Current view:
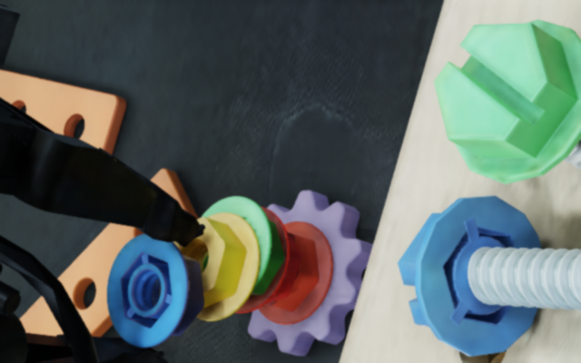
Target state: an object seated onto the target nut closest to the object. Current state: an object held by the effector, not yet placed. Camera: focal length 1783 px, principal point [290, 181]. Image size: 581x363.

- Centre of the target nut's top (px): [192, 259]
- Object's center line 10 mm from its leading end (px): [151, 290]
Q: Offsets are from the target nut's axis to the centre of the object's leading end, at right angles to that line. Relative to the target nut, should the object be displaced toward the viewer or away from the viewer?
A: Toward the viewer
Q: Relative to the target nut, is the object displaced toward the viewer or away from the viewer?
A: Away from the viewer
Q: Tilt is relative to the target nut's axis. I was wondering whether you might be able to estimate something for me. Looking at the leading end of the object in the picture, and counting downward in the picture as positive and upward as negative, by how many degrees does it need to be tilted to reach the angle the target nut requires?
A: +7°
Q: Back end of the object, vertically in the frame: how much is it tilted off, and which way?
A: 7°, down
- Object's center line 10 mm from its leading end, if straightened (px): [152, 286]
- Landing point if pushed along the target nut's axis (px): [178, 293]
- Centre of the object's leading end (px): [174, 292]
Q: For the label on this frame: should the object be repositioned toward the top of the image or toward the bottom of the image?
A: Top
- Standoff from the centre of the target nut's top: 1 mm
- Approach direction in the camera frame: [0.64, 0.23, 0.74]
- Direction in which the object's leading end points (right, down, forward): [0.66, 0.12, 0.74]
